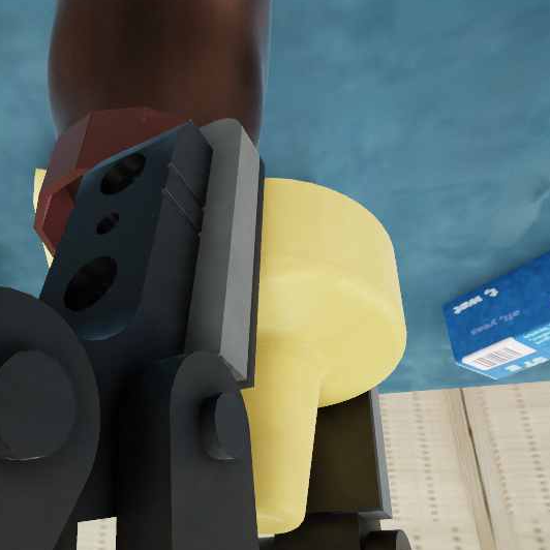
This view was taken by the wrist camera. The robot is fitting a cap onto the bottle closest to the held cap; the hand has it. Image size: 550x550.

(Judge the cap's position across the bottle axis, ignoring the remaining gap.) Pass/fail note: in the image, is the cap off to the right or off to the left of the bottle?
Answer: Off to the right
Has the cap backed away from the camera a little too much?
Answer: No
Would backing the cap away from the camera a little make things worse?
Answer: No
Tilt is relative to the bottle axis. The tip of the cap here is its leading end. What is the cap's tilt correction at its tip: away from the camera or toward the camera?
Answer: The tip needs 3.0° toward the camera.
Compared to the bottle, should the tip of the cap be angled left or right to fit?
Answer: Left.
